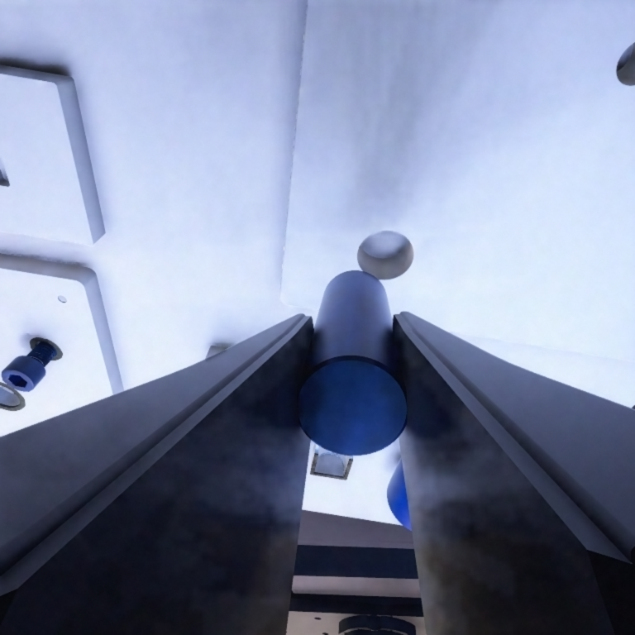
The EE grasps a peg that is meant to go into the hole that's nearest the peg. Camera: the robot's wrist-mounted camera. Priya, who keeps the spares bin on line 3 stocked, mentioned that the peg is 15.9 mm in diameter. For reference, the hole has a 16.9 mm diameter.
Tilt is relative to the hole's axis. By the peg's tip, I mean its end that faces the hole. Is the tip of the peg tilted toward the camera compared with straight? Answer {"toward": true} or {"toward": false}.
{"toward": false}

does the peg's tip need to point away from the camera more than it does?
no

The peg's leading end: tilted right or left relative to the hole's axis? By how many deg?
1° left

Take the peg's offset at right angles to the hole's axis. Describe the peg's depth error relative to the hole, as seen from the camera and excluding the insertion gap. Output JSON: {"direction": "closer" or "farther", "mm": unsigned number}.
{"direction": "closer", "mm": 5}

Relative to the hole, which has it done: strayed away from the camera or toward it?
toward
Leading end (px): (354, 301)
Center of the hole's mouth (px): (385, 256)
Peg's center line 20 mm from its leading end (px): (353, 330)
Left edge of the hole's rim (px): (357, 257)
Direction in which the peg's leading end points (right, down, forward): [0.09, -0.34, 0.94]
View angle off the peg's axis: 17°
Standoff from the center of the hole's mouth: 30 mm
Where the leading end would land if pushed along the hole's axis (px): (357, 243)
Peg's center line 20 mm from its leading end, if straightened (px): (352, 357)
